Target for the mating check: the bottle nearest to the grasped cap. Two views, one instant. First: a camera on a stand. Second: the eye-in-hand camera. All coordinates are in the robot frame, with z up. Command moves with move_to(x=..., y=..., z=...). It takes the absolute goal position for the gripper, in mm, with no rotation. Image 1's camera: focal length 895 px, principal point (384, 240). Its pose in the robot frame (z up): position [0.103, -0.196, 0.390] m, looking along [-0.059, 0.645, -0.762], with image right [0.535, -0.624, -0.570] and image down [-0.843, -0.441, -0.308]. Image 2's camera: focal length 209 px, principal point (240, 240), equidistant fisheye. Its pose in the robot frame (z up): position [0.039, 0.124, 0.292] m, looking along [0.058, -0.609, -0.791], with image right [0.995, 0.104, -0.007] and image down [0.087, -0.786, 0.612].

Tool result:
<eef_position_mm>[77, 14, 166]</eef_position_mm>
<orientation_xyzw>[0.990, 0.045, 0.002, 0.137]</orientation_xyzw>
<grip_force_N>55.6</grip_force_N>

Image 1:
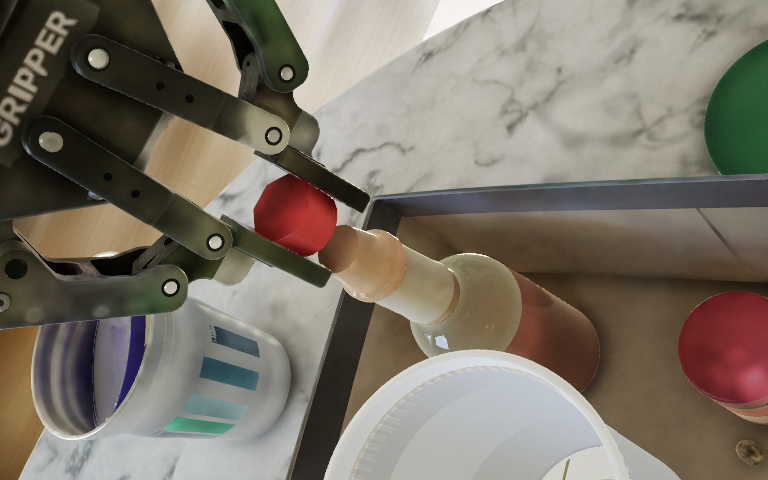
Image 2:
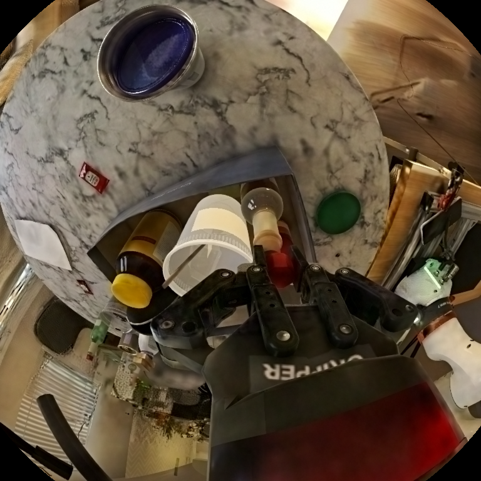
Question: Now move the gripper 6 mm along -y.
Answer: move_to(x=77, y=8, z=166)

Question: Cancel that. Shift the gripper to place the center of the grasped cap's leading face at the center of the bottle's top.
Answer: move_to(x=74, y=9, z=153)

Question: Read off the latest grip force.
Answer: 55.6 N
